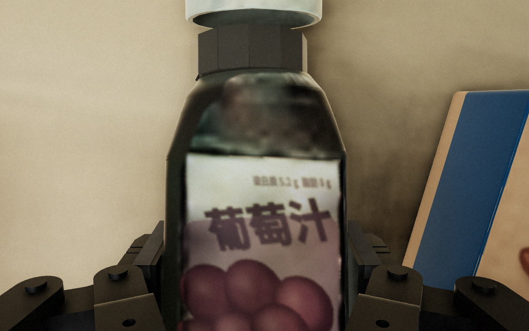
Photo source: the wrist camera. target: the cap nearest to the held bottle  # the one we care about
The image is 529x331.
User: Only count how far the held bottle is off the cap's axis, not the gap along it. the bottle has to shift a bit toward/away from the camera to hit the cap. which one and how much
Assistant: toward, 5.9 mm
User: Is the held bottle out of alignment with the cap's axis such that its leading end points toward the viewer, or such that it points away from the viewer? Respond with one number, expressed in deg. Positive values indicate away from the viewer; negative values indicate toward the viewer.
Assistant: 9
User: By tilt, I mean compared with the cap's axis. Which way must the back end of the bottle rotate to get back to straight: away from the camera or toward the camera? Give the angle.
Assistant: Away from the camera, 9°
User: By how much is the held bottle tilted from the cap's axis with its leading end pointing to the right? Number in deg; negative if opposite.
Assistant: -1
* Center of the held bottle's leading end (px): (250, 41)
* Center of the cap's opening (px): (253, 21)
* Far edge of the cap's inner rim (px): (253, 30)
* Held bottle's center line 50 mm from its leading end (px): (252, 191)
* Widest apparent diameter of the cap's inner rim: 122 px
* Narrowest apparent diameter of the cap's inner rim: 22 px
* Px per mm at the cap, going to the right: 3.1
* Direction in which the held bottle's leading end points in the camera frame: [-0.01, -1.00, 0.03]
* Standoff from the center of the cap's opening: 5.5 mm
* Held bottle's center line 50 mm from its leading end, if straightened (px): (249, 188)
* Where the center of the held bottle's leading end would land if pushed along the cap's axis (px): (250, 24)
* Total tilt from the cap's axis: 9°
